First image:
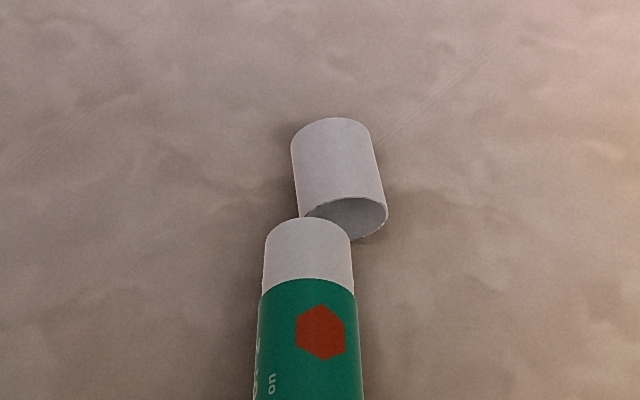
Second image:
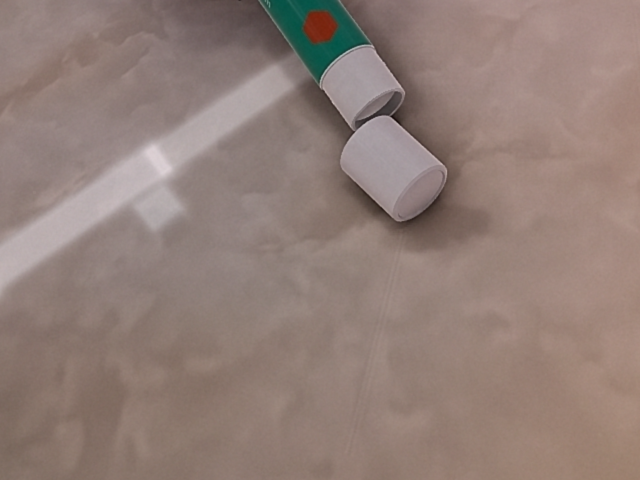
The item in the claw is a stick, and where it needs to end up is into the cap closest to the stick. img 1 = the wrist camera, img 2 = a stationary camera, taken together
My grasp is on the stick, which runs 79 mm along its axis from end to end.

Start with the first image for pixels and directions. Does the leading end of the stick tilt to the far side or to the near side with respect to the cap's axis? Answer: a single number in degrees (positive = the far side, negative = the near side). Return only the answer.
12
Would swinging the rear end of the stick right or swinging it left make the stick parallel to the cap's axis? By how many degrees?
6 degrees right
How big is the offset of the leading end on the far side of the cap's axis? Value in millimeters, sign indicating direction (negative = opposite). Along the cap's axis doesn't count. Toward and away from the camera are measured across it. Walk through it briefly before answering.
The first image: leading end at (307, 244), cap at (344, 220)
The second image: leading end at (378, 111), cap at (367, 144)
Let g be the gap along the axis, d the offset away from the first image's camera, and s the offset to the right in the first image
s ≈ -8.7 mm
In the first image it looks 3.5 mm out along the axis: 0.87 g + 0.5 d + 0.02 s = 3.5
In the second image it looks 4.1 mm out along the axis: 0.87 g - 0.43 d + 0.22 s = 4.1
Solving: g = 5.7 mm, d = -2.5 mm
Answer: -2.5
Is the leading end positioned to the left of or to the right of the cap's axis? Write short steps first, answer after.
Leading end at (307, 244), cap at (344, 220)
Gap along the axis ≈ 5.7 mm
Pushed straight in, it lands at (304, 221)
Its miss has a component of 39.9 px left
Scale that way ≈ 4.61 px/mm
Offset = 39.9 / 4.61 = 8.7 mm
Answer: Left
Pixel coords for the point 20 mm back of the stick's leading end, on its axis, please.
(308, 325)
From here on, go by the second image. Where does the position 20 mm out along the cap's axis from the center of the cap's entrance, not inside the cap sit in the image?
(323, 103)
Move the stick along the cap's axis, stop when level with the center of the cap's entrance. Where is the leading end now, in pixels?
(392, 123)
